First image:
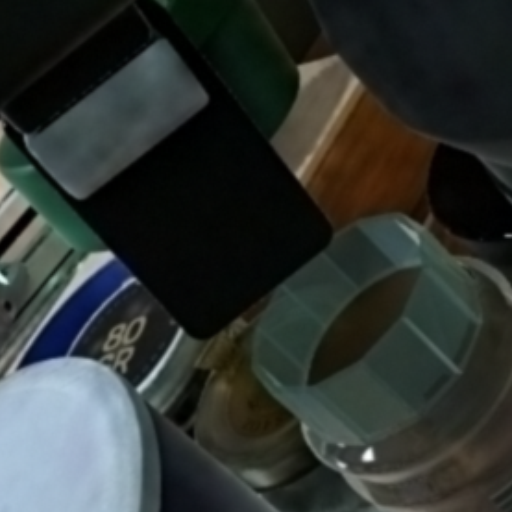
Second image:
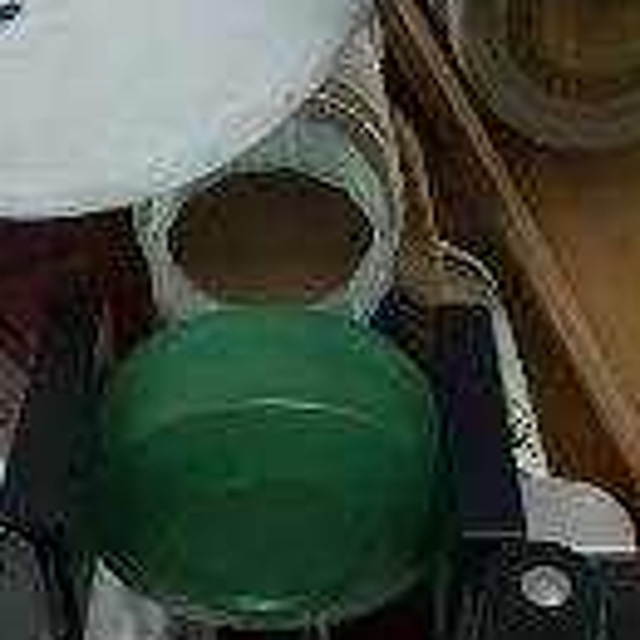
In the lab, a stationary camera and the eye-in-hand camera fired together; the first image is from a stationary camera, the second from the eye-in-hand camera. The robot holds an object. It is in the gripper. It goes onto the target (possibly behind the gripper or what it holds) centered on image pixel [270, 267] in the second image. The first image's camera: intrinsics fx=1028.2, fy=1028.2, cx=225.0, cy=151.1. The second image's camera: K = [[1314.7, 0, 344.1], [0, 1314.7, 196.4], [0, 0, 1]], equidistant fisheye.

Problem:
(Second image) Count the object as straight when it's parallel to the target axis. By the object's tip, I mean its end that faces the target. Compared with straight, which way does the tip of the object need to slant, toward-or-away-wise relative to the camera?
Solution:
Away from the camera
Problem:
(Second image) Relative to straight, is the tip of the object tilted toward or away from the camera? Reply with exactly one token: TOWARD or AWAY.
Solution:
TOWARD
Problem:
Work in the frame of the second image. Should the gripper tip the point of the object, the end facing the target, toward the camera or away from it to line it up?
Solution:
Away from it
